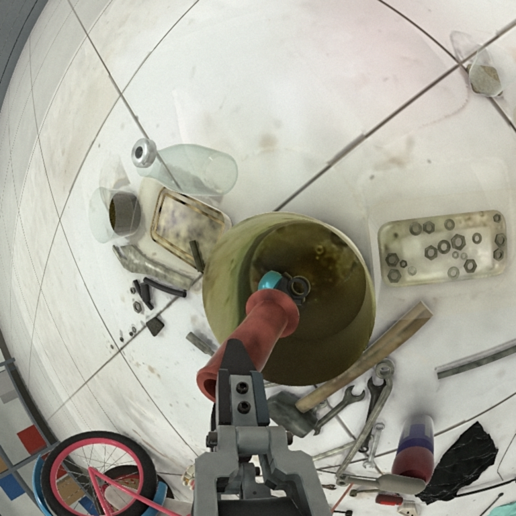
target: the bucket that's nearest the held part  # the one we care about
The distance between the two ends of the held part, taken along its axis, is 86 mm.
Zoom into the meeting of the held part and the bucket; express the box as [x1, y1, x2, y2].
[180, 130, 470, 420]
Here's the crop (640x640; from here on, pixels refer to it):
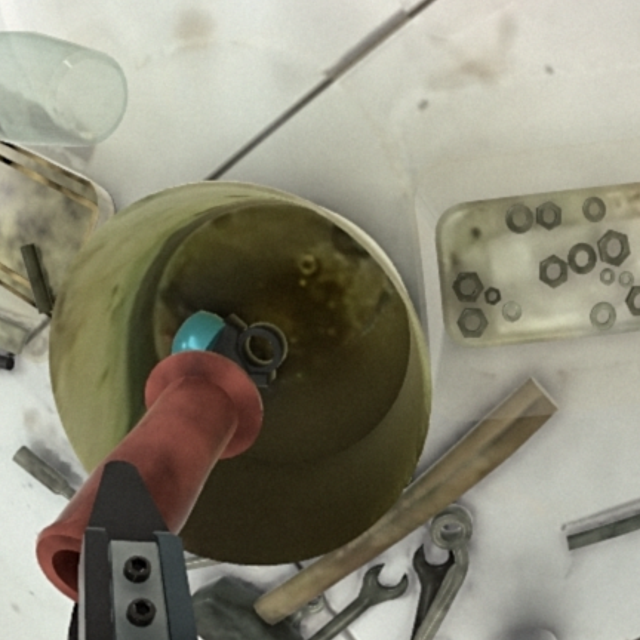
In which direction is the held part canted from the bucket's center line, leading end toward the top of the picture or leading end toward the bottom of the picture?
Up
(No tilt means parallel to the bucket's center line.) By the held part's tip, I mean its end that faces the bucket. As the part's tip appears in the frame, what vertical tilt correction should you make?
Tip tilted down
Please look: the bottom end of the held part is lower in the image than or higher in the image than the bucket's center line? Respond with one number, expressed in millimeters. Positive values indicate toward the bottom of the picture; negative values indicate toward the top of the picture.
-5
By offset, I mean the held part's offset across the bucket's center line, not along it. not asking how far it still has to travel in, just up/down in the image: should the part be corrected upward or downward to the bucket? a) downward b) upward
a
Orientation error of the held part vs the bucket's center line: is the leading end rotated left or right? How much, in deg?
3° left
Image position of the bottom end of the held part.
(204, 403)
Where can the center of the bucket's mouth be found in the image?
(218, 393)
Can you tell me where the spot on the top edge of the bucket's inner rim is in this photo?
(221, 184)
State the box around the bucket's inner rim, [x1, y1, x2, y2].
[52, 184, 428, 563]
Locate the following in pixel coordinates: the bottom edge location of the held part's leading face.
(206, 453)
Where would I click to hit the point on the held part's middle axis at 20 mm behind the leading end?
(183, 434)
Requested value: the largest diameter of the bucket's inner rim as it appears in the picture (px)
398
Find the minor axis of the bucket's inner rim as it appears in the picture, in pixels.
355
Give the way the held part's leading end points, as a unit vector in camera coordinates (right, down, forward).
[0.38, -0.32, 0.87]
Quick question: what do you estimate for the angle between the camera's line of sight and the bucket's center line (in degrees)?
30
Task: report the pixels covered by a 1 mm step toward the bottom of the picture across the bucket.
2.4
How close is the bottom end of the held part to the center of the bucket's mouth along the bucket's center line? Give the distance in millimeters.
24 mm
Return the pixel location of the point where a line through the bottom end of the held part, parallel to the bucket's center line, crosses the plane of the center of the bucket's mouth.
(228, 382)
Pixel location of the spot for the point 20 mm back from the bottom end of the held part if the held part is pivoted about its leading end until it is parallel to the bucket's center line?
(180, 425)
